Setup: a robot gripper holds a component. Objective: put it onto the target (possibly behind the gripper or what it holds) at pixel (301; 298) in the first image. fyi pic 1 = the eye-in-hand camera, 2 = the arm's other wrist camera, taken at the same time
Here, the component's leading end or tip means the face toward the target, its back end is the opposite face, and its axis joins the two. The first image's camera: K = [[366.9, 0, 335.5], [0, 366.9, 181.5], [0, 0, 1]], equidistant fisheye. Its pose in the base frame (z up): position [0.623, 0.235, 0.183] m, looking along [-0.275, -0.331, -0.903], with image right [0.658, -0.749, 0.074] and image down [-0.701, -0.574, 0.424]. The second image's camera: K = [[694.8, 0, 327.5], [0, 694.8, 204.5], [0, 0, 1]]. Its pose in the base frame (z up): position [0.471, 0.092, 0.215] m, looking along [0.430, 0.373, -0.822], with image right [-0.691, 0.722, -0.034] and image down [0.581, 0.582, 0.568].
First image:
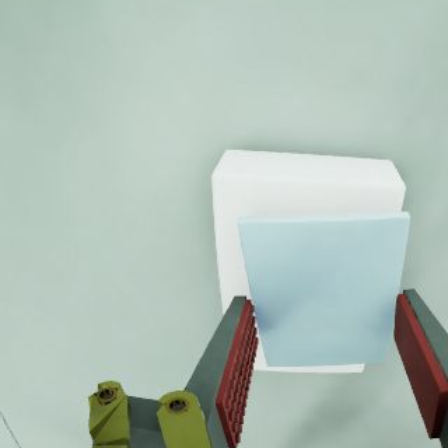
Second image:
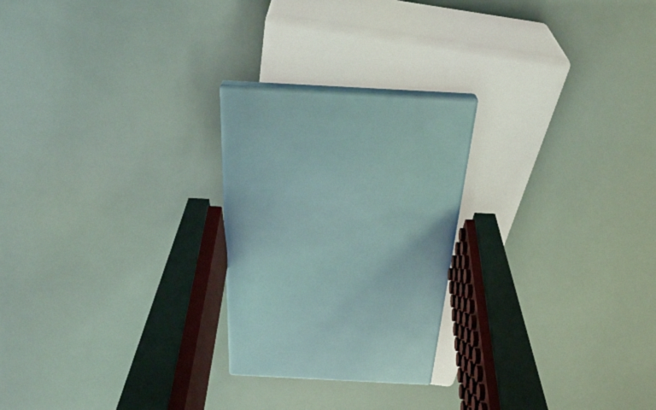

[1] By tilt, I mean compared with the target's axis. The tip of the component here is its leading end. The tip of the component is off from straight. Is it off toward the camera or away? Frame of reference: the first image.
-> toward
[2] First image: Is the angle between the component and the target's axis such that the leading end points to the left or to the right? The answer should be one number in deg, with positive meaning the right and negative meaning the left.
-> 0
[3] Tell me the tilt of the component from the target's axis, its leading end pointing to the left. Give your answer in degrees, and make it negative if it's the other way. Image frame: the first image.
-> 0
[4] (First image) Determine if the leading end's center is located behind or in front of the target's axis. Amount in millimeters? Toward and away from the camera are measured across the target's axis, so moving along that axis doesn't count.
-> In front, 1 mm
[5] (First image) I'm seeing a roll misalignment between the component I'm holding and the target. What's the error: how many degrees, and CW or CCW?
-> 6° CCW
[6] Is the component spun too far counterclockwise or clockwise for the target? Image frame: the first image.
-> Counterclockwise
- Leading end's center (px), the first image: (325, 302)
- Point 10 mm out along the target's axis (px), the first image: (301, 316)
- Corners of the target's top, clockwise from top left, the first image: (210, 173), (408, 185), (363, 373), (230, 369)
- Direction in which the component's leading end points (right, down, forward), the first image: [-0.07, -0.49, 0.87]
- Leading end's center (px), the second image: (338, 246)
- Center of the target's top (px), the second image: (376, 236)
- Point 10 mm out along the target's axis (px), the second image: (376, 261)
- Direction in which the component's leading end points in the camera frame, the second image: [0.02, -0.51, 0.86]
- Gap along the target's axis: 4 mm
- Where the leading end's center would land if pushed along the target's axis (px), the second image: (338, 237)
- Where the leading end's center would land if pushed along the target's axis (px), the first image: (324, 296)
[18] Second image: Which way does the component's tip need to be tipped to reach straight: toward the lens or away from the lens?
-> Toward the lens, by 4°.
